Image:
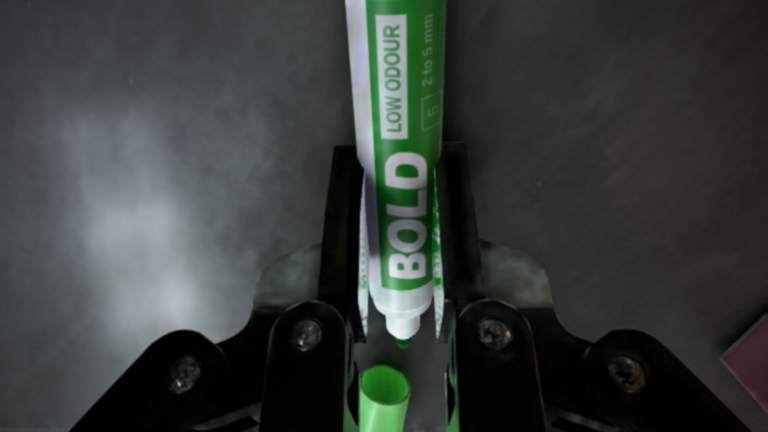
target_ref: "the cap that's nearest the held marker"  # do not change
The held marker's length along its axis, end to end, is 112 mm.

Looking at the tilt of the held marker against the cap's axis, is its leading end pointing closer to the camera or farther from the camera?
farther
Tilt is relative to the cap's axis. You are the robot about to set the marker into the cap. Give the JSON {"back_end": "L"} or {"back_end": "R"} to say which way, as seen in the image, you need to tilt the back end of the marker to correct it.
{"back_end": "R"}
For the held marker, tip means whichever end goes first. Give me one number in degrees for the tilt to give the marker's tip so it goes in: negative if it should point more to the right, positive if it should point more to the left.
+11°
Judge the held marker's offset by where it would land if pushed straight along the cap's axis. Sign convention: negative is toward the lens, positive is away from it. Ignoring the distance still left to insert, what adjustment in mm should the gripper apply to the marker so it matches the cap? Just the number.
-3.6
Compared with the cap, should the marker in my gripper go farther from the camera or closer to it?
It should go closer to the camera.
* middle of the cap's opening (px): [385, 384]
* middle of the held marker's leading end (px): [403, 346]
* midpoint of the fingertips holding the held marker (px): [400, 173]
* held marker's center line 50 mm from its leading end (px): [400, 198]
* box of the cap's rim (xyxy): [361, 366, 408, 403]
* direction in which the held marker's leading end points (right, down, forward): [0.04, 0.83, 0.56]
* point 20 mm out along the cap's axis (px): [398, 331]
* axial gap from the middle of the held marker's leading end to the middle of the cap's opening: 12.3 mm
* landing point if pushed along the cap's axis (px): [395, 377]
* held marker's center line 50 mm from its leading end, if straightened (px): [445, 189]
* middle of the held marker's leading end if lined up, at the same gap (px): [393, 353]
